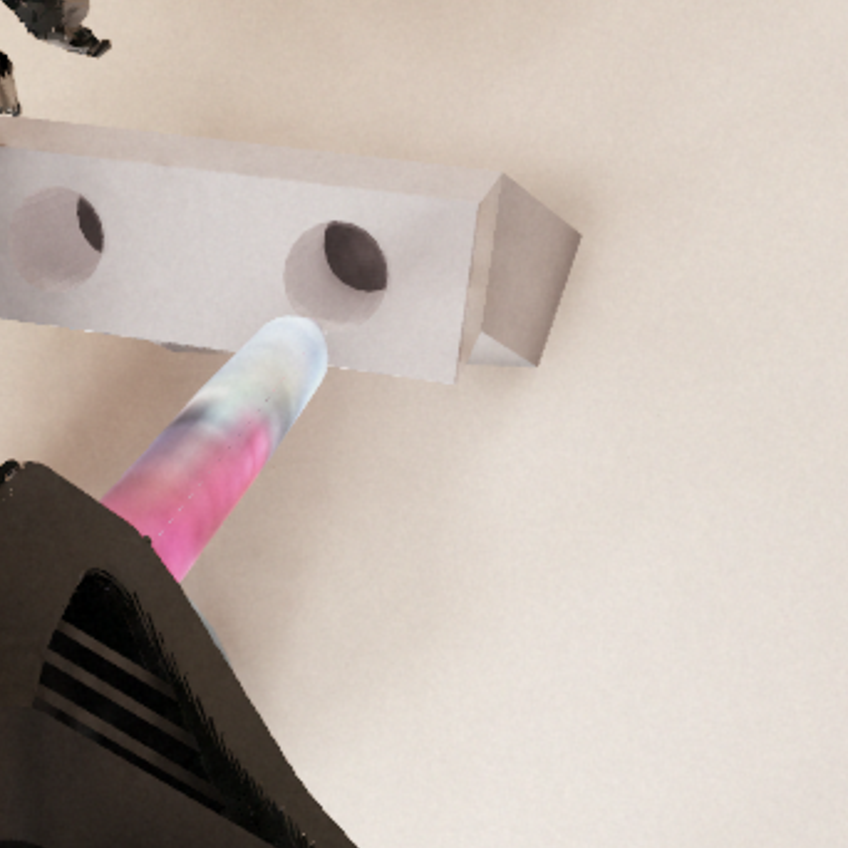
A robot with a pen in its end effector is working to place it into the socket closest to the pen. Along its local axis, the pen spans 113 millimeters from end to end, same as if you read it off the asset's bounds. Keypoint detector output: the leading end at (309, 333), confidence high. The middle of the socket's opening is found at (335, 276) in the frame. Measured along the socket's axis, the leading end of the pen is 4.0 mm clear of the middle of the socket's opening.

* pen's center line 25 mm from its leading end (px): (264, 388)
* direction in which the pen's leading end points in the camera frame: [0.36, -0.28, 0.89]
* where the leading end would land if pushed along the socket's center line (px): (313, 328)

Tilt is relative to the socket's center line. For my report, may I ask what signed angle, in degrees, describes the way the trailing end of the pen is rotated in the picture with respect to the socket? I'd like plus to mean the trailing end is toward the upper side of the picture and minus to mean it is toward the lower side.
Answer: -6°

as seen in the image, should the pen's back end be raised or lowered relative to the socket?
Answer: it should be raised.

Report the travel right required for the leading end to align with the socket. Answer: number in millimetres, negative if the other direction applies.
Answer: 2.7

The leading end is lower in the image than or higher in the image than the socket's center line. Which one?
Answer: lower

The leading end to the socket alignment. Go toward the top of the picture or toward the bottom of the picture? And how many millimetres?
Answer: 7.4 mm up

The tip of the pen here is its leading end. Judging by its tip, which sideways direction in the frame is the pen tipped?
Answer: Right
